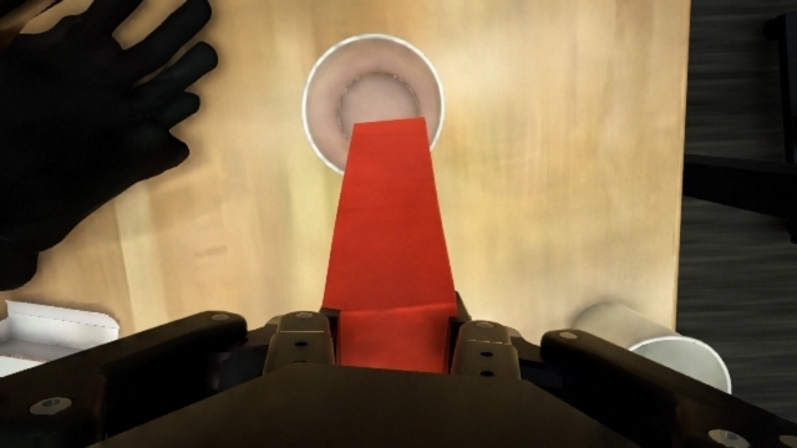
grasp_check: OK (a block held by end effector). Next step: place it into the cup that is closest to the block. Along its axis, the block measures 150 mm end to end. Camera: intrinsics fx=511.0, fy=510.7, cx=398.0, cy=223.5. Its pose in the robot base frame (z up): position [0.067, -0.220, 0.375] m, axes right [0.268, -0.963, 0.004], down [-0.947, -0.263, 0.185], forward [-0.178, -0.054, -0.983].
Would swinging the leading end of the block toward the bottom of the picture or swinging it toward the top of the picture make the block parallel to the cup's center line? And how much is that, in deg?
20° down
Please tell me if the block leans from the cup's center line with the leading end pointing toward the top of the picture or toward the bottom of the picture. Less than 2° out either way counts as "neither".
up
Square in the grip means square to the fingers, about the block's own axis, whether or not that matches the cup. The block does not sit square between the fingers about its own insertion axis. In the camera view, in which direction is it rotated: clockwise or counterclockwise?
Counterclockwise
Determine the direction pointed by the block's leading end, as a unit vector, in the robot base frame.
[0.33, 0.10, -0.94]
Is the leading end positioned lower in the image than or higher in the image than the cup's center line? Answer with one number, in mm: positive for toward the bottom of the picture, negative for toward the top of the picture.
22.1
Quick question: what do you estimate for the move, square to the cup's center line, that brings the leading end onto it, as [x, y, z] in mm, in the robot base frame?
[18.5, 16.0, 0.0]
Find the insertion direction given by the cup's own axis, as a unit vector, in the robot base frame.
[0.00, 0.00, -1.00]
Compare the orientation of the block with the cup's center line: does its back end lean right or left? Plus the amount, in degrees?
1° right
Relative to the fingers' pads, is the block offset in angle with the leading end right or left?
left
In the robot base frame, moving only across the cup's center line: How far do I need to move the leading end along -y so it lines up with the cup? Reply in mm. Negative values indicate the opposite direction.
-16.0
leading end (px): x=392, y=151
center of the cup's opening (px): x=373, y=109
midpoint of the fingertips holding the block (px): x=394, y=318
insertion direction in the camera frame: [0.00, -0.19, 0.98]
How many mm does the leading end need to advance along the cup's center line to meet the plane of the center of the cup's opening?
Hard to tell when looking along the axis: probably 0 to 24 mm. A look from the side would settle it.
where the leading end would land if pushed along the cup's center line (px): x=392, y=150
